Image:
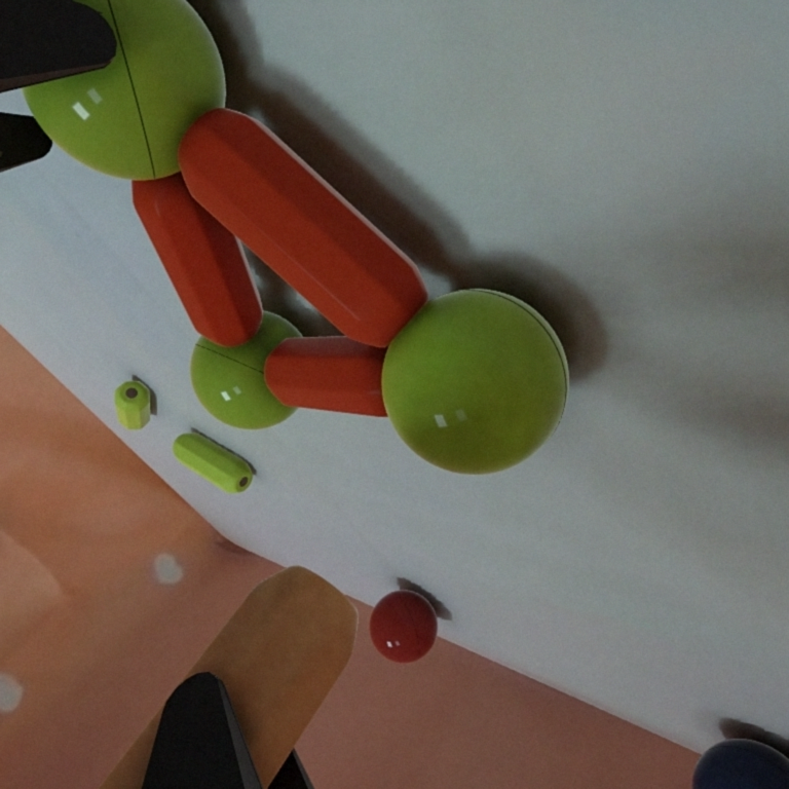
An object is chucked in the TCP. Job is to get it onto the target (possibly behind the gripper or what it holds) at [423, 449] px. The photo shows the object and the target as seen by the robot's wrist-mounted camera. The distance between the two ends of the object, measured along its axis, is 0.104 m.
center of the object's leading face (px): x=415, y=462
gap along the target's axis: 0.0023 m
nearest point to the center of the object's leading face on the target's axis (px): x=416, y=458
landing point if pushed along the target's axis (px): x=422, y=453
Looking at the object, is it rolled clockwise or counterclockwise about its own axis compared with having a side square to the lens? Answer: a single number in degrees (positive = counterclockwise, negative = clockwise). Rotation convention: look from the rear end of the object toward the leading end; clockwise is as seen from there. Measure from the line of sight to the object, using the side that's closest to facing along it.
1
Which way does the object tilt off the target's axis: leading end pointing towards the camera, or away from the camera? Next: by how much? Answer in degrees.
1° away
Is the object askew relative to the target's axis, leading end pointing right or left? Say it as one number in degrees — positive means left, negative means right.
1
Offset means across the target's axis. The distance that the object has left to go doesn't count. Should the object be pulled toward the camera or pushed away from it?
pulled
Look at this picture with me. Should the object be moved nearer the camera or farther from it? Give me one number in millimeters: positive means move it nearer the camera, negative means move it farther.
+1.6 mm
